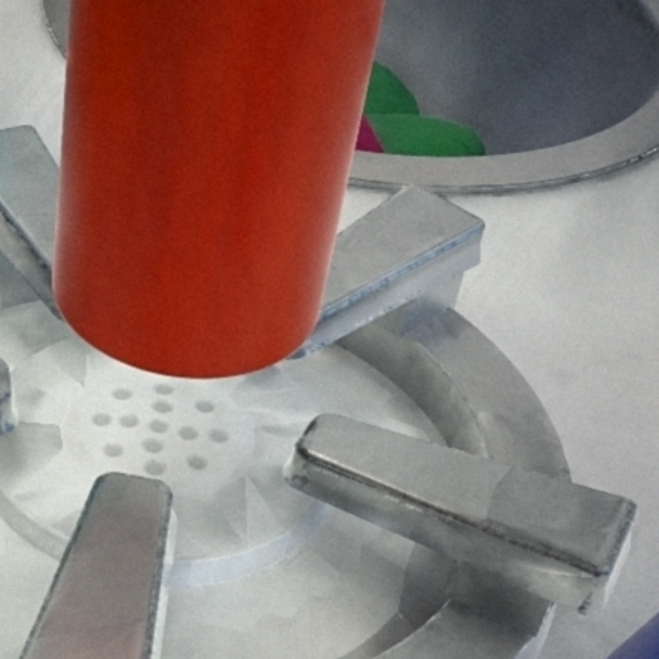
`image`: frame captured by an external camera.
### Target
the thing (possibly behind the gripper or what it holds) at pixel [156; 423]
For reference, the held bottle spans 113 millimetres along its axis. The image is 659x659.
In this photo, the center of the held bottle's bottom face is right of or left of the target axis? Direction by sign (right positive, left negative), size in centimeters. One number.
0.21
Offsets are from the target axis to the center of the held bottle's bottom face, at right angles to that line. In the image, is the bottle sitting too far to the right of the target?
Yes
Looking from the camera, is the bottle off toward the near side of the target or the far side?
Near side
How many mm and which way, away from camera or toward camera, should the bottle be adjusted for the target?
14.3 mm away from the camera.
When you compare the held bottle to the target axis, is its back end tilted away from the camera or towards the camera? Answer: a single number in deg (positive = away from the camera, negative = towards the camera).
-1
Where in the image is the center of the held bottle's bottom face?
(184, 297)
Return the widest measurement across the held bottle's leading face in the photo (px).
268
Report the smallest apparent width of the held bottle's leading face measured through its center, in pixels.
161
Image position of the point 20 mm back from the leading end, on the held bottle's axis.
(203, 163)
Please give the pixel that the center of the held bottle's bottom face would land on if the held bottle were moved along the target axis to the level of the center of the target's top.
(163, 486)
